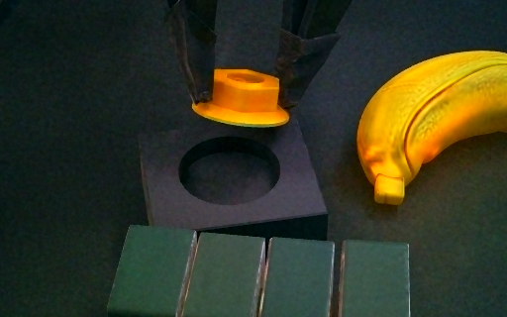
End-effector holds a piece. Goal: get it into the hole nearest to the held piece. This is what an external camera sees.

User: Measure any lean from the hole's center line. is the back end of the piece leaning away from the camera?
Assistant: yes
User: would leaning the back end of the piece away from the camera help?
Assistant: no
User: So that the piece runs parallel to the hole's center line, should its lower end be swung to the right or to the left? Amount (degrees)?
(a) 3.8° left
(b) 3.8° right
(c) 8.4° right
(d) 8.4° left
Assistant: c
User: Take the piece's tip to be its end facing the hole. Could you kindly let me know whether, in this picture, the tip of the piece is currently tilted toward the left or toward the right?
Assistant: The tip is tilted toward the left.
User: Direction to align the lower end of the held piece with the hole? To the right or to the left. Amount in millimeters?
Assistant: Left, 4.4 mm
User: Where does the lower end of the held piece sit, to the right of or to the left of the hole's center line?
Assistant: Right
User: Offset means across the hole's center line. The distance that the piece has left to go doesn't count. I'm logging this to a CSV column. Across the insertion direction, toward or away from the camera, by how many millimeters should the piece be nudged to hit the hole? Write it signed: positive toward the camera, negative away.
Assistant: 13.3
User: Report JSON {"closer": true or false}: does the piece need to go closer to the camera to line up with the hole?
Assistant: {"closer": true}
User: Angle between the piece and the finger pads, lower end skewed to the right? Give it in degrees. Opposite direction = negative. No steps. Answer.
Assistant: 0.6
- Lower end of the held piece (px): (240, 112)
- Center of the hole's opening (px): (229, 169)
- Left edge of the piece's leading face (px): (192, 106)
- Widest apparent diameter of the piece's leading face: 98 px
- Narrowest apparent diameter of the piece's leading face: 26 px
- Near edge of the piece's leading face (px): (244, 126)
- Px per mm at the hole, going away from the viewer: 1.9
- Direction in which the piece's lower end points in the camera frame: [-0.13, 0.94, 0.30]
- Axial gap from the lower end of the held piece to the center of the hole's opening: 15.0 mm
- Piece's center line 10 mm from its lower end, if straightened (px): (240, 90)
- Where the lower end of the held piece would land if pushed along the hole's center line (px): (241, 144)
